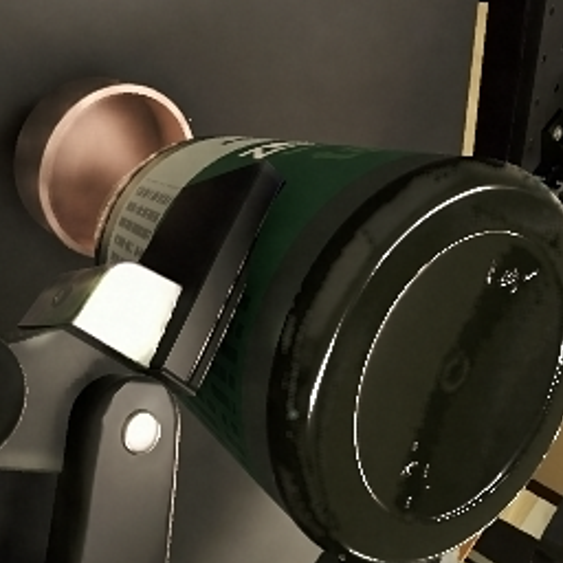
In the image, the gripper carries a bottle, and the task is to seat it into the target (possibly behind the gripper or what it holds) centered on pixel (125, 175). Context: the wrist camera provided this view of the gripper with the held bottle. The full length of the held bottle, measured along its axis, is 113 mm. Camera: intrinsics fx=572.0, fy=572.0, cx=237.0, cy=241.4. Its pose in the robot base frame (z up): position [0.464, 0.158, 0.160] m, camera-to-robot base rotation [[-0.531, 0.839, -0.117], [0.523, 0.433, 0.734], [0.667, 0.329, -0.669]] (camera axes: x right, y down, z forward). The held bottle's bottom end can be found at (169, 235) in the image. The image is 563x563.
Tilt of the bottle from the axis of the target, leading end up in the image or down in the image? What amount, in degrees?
Down, 2.1°
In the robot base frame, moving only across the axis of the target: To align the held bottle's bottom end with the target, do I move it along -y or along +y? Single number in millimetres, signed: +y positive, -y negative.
-19.9
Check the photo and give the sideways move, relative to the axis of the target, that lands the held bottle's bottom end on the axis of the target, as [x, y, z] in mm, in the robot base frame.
[-7.4, -19.9, 0.0]
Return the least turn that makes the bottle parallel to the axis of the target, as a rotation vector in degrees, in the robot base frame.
[-16, 0, 0]
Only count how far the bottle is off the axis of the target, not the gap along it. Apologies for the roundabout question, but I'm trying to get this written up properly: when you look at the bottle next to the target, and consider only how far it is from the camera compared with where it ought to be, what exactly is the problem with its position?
It's too far from the camera
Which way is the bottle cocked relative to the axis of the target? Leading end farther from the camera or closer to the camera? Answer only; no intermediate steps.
Farther
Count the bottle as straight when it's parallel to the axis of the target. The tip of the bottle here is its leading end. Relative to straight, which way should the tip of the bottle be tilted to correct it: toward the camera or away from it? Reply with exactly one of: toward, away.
toward
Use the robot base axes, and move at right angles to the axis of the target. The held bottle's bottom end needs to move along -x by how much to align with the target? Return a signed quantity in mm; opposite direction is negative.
7.4
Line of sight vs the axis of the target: 35.2°
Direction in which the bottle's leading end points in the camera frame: [-0.49, -0.19, 0.85]
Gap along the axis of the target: 8.9 mm
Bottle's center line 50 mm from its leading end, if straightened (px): (285, 298)
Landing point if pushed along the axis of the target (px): (153, 226)
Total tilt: 16.4°
